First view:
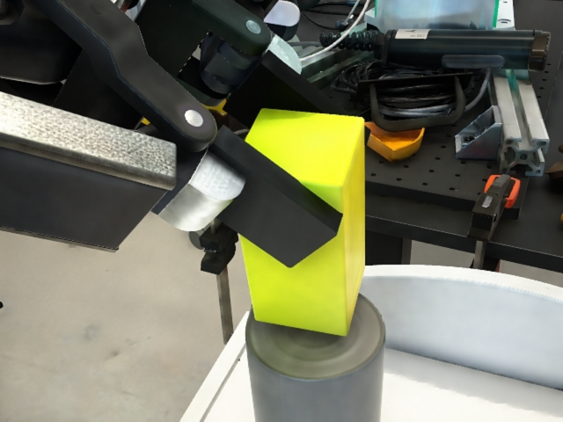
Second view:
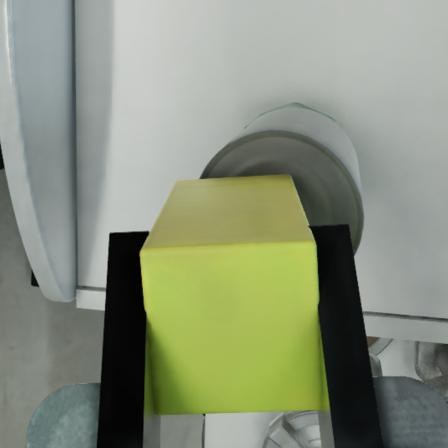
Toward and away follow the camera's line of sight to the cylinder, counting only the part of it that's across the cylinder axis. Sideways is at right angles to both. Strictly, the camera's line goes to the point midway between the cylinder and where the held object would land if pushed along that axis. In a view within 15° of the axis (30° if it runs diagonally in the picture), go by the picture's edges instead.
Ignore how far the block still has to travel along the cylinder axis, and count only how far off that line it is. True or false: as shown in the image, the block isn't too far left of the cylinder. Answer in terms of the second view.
False
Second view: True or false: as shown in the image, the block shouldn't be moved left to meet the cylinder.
True
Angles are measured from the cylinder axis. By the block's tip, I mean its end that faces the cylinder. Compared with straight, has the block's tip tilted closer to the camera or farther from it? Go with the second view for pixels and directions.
Farther from the camera.
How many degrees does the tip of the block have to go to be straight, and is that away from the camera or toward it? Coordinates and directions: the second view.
4°, toward the camera
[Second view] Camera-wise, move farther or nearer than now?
Nearer
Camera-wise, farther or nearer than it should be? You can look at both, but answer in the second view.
Farther
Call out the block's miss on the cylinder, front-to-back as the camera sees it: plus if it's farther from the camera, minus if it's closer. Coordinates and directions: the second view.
+6.8 mm
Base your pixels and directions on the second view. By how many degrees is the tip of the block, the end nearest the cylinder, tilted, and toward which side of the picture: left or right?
7° to the left
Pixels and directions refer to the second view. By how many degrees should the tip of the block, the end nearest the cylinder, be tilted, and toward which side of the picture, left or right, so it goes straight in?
7° to the right
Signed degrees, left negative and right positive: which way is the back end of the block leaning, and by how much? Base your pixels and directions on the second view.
+7°
